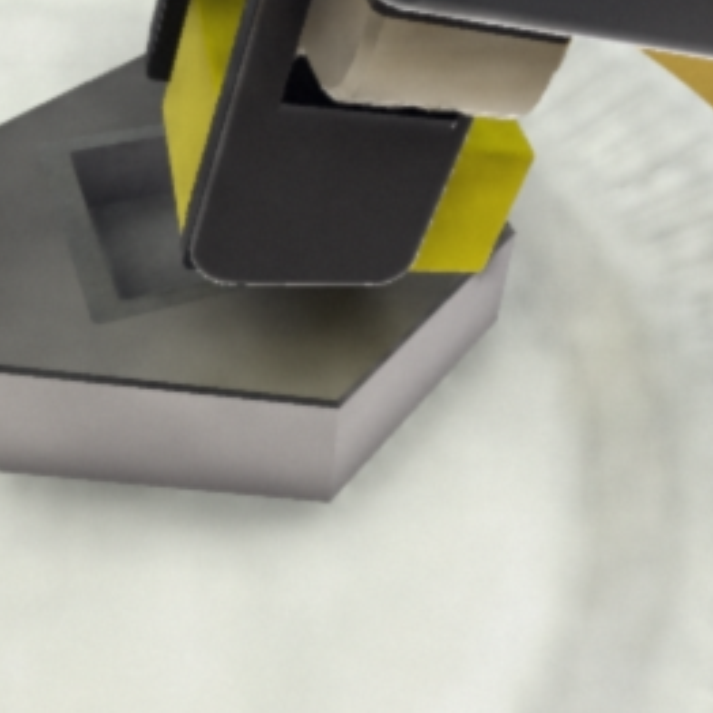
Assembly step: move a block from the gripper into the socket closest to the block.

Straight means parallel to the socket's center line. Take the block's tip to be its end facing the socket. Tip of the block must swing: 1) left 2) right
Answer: 2

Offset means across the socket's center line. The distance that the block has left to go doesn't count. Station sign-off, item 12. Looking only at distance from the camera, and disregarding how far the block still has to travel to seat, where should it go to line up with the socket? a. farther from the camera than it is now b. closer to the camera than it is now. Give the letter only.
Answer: a

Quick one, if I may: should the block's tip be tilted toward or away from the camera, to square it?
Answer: Away

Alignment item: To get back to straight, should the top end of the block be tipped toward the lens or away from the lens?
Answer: The top end should be tipped 2° toward the lens.

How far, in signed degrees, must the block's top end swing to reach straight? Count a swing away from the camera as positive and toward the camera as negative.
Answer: -2°

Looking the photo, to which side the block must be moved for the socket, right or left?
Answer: Left

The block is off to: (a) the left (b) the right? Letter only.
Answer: b

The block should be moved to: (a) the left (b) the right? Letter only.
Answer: a

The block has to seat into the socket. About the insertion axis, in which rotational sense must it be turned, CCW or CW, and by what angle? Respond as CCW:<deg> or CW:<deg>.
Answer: CCW:9
